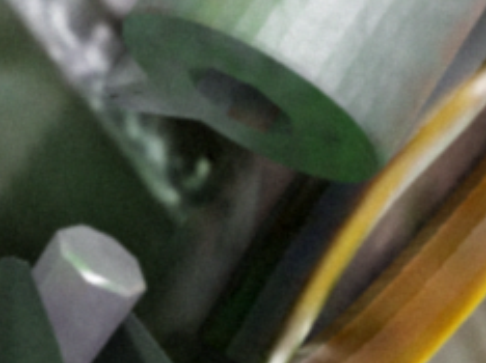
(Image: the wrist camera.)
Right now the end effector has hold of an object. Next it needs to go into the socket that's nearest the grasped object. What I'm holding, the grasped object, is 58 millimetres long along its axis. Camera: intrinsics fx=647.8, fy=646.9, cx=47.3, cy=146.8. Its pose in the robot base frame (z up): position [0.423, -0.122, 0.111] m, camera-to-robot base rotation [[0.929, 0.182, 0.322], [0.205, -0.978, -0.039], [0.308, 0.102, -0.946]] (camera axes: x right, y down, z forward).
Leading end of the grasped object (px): (104, 255)
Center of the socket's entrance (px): (239, 102)
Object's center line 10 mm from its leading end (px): (62, 315)
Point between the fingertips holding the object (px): (39, 303)
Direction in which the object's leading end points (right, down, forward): [0.48, -0.80, -0.35]
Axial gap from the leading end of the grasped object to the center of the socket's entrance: 24.5 mm
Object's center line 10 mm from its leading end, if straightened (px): (56, 326)
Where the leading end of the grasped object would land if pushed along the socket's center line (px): (217, 87)
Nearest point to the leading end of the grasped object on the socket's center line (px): (127, 270)

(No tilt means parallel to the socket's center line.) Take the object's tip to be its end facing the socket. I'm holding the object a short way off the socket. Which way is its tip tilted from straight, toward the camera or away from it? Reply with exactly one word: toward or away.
toward

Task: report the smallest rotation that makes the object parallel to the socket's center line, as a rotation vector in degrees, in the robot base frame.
[-22, 10, -12]

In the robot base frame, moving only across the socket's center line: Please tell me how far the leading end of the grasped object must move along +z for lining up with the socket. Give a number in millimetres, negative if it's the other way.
+1.0

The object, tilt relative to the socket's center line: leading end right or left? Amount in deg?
Right, 1.2°

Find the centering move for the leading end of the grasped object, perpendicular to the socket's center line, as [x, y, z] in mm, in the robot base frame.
[2.8, -1.3, 1.0]

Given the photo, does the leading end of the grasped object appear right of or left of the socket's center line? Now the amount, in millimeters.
Left, 3.2 mm
